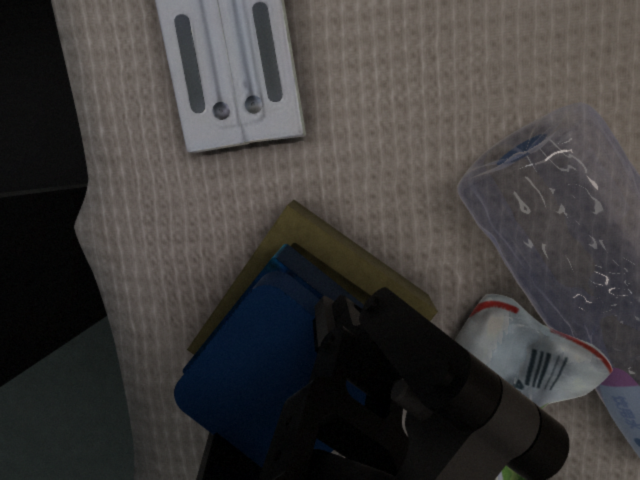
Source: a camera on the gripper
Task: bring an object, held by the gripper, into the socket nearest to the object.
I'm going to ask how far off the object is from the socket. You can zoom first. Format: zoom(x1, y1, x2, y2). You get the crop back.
zoom(130, 130, 480, 480)
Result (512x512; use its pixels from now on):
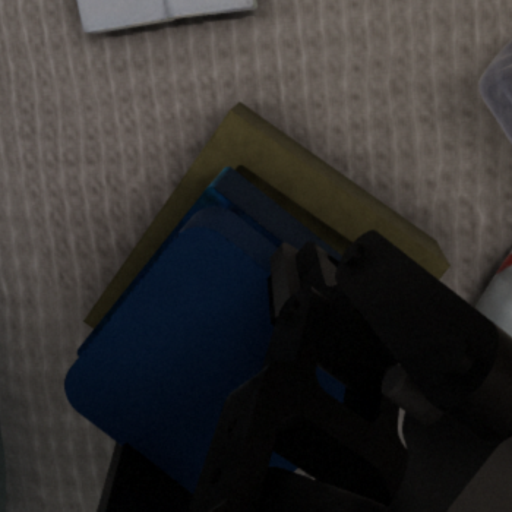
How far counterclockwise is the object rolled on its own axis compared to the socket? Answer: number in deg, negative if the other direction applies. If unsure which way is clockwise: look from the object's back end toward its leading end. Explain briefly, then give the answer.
Across its leading end, its midline runs from x=168, y=238 to x=319, y=357
Matched to the socket, that would run from x=164, y=242 to x=322, y=353
So it's rolled about 3° clockwise
Answer: -3
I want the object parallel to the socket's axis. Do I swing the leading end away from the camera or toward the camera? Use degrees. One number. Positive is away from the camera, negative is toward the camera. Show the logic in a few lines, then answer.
If it were straight, the object would be seen about 22° from end-on
It's seen about 21° from end-on
Its back end leans 22 - 21 = 1° toward the camera, so its leading end points away from the camera
Answer: -1
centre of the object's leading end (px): x=244, y=298
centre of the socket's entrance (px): x=263, y=292
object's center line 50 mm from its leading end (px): x=221, y=365
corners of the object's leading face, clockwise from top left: x=227, y=164, x=381, y=287, x=259, y=425, x=111, y=309
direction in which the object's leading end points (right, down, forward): [0.07, -0.15, 0.99]
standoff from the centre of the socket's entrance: 8.7 mm
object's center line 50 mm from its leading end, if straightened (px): x=223, y=369
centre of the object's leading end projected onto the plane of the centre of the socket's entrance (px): x=246, y=289
